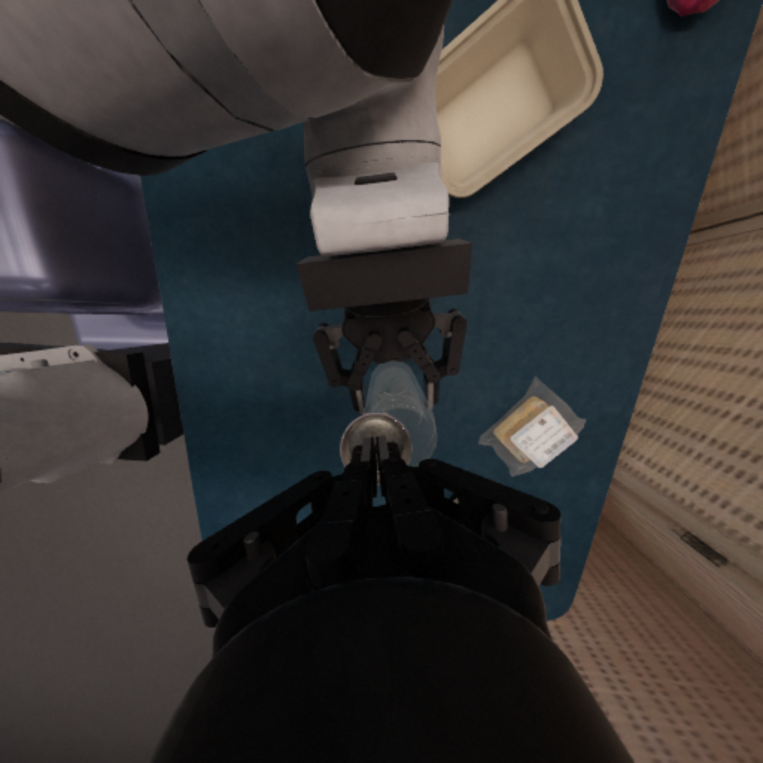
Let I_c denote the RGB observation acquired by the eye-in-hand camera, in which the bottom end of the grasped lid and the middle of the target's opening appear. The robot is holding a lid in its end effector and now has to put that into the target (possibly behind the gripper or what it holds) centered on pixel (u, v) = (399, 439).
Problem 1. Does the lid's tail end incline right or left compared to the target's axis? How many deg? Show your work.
Leading end at (376, 441)
30 mm back along its center line: (376, 452)
If it were straight, that would be at (374, 463)
The difference has a component of 2.0 px right
At about 1.5 px/mm, that's 2.0 / 1.5 = 1.3 mm
Its tail end leans asin(1.3 / 30) = 2° that way, so its leading end points left
Answer: right, 2°

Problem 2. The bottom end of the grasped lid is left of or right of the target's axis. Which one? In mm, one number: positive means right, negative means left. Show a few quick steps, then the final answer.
Leading end at (376, 441), target at (399, 439)
Gap along the axis ≈ 8.7 mm
Pushed straight in, it lands at (376, 436)
Its miss has a component of 23.3 px left
Scale that way ≈ 1.22 px/mm
Offset = 23.3 / 1.22 = 19.1 mm
Answer: -19.1

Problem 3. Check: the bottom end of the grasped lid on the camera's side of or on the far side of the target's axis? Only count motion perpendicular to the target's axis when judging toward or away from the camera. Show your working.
Leading end at (376, 441), target at (399, 439)
Gap along the axis ≈ 8.7 mm
Pushed straight in, it lands at (376, 436)
Its miss has a component of 3.5 px towards the camera
Scale that way ≈ 1.11 px/mm
Offset = 3.5 / 1.11 = 3.2 mm
Answer: camera's side

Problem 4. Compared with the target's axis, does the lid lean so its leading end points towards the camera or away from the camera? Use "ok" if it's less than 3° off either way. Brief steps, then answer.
Leading end at (376, 441)
30 mm back along its center line: (376, 452)
If it were straight, that would be at (374, 463)
The difference has a component of 10.4 px towards the camera
At about 1.34 px/mm, that's 10.4 / 1.34 = 7.8 mm
Its tail end leans asin(7.8 / 30) = 15° that way, so its leading end points away from the camera
Answer: away
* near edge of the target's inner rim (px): (399, 408)
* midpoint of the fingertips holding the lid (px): (376, 454)
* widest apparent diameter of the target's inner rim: 66 px
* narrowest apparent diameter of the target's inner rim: 59 px
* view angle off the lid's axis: 13°
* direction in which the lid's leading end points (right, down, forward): [-0.02, 0.01, 1.00]
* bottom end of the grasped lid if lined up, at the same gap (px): (400, 444)
